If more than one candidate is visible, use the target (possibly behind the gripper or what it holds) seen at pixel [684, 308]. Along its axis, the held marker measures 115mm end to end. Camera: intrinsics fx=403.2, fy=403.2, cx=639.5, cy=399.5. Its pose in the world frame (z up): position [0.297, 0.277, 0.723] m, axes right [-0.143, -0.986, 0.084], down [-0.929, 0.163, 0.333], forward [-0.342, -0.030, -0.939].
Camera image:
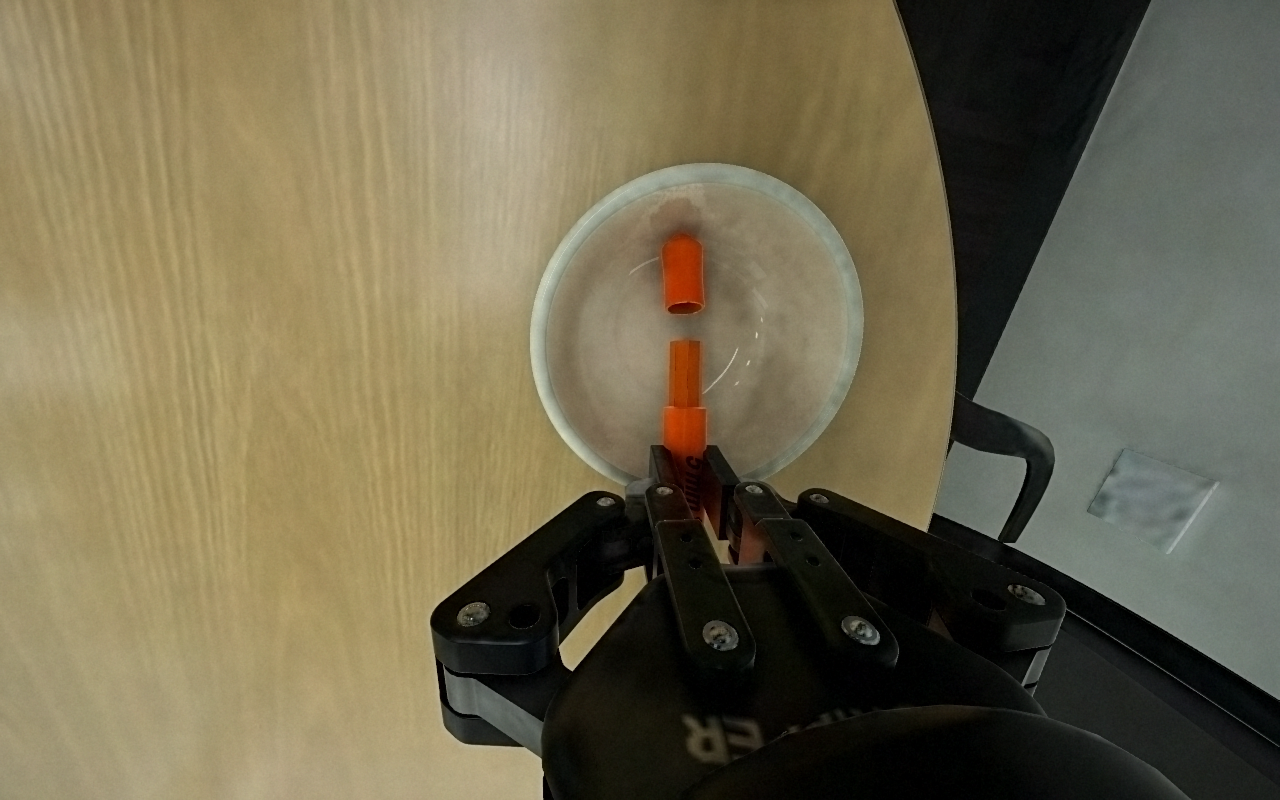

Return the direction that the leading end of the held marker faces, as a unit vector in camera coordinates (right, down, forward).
[0.01, -1.00, -0.05]

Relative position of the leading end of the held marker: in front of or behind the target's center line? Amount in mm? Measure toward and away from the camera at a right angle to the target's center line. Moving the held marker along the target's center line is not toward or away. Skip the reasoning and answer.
In front, 9.9 mm

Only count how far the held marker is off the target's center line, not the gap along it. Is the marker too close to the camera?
Yes.

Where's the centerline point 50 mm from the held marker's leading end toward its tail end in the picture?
(684, 462)

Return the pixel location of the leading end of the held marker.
(686, 341)

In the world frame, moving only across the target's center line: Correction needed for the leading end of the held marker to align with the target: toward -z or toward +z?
-z

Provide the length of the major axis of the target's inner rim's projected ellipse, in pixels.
34 px

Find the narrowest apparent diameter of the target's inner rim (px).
11 px

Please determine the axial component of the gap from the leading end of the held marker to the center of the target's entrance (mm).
17.7 mm

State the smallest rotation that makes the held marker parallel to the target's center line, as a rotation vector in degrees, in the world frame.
[2, 9, 2]

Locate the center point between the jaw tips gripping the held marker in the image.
(682, 467)

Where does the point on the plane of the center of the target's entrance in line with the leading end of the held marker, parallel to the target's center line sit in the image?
(684, 300)

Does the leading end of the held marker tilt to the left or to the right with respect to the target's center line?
Right

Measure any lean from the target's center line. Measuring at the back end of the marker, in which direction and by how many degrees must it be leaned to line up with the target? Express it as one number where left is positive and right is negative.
-4°

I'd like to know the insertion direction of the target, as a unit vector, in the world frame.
[0.89, -0.13, -0.45]

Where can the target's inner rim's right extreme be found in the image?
(701, 307)

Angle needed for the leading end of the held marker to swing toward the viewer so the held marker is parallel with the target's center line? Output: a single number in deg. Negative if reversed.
-9

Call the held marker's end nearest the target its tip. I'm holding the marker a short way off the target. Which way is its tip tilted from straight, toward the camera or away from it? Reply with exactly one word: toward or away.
toward

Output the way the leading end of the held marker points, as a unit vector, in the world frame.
[0.94, -0.18, -0.29]
